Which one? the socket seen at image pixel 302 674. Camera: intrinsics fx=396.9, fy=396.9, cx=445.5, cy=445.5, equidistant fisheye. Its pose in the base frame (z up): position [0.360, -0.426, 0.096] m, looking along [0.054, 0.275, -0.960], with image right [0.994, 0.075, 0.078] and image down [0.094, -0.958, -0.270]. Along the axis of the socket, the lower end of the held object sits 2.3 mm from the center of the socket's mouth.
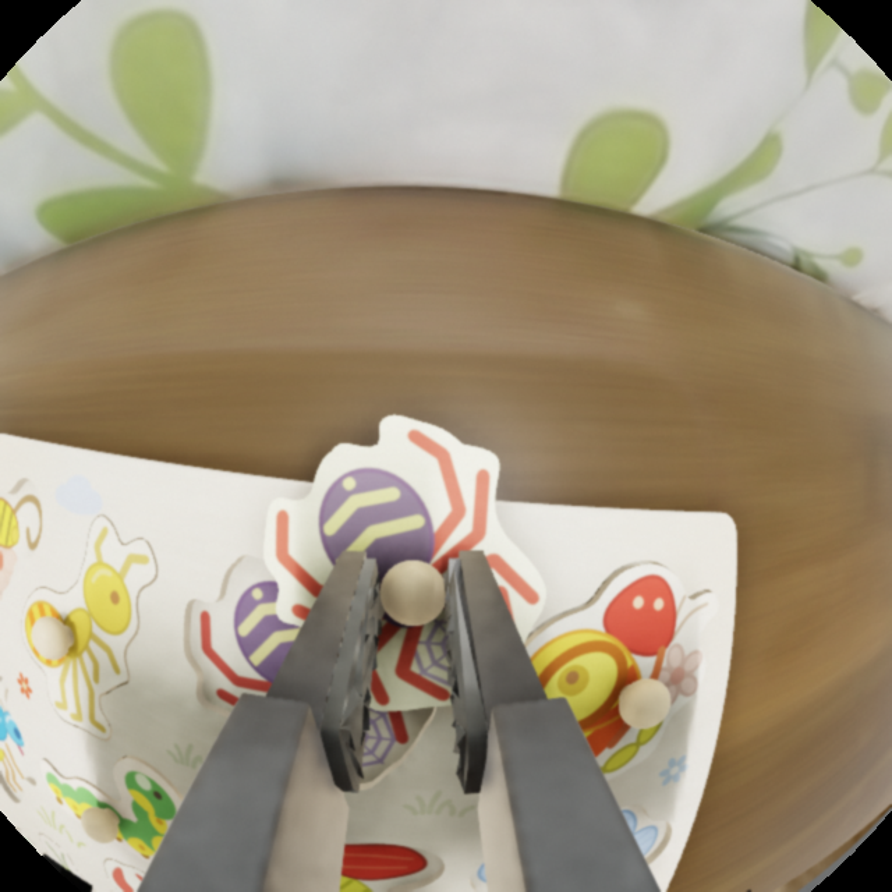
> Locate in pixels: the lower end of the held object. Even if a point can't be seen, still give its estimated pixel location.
(406, 568)
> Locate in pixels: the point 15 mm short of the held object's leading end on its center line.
(402, 575)
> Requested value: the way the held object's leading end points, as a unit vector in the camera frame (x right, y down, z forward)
[-0.05, 0.21, 0.98]
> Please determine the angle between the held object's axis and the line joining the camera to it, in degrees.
5.9°
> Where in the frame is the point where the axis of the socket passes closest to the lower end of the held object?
(300, 677)
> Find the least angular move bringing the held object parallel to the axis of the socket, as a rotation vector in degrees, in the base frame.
[-3, 1, 0]
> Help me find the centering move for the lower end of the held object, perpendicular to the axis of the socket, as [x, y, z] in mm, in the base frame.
[-21.7, -28.1, 0.0]
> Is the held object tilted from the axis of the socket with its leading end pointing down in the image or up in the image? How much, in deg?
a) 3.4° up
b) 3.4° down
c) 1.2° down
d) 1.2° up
a
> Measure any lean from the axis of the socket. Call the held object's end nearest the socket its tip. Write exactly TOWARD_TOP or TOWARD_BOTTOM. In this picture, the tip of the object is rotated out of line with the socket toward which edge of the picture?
TOWARD_TOP
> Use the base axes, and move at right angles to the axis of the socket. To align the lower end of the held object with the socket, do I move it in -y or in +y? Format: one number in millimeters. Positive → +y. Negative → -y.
-28
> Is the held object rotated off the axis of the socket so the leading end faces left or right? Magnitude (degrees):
Right, 1.4°
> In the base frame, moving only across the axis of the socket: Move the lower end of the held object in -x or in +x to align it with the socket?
-x
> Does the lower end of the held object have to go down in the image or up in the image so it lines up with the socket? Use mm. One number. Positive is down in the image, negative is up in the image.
26
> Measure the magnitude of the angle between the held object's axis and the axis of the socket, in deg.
3.7°
